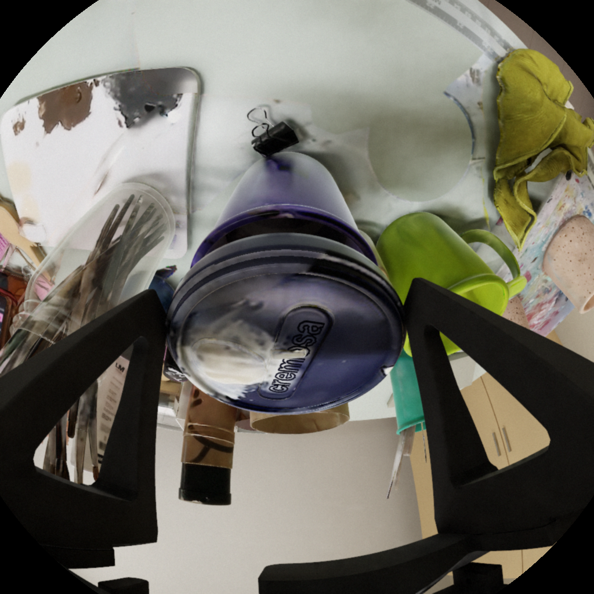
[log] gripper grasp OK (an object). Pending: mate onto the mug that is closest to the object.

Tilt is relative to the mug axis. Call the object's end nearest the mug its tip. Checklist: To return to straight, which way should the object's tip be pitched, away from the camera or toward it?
The tip should be pitched 8.0° toward the camera.
